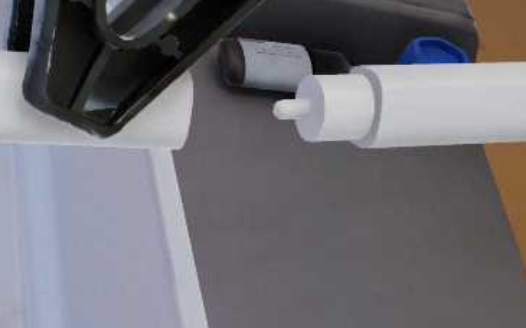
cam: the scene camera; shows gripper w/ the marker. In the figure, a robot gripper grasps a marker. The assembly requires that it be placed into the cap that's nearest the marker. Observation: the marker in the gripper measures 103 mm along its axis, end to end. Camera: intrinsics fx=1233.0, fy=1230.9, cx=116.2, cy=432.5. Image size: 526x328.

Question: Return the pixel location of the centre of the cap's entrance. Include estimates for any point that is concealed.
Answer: [176, 106]
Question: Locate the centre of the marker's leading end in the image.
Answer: [274, 109]
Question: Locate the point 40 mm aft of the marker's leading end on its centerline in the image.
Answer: [487, 102]
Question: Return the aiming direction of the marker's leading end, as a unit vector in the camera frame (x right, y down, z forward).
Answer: [-0.94, 0.11, -0.32]
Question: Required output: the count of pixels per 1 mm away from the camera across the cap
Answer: 2.3
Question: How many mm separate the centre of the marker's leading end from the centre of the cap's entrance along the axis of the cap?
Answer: 16.5 mm
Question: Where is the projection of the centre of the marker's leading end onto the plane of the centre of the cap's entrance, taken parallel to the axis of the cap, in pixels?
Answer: [177, 104]
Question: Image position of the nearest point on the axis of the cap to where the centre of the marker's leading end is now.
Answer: [273, 111]
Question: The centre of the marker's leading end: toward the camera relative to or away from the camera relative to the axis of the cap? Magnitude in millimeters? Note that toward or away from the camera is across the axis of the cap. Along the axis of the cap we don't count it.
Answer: Toward, 0.1 mm
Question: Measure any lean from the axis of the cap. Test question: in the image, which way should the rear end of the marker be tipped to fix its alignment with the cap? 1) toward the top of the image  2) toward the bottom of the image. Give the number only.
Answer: 2
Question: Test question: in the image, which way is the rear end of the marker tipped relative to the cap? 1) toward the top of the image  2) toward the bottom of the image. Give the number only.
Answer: 1
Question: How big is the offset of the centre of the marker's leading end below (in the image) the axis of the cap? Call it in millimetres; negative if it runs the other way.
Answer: -0.2
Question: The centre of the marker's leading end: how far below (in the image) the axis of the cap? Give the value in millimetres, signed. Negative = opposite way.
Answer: -0.2
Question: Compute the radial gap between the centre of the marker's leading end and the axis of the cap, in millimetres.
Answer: 0.2 mm
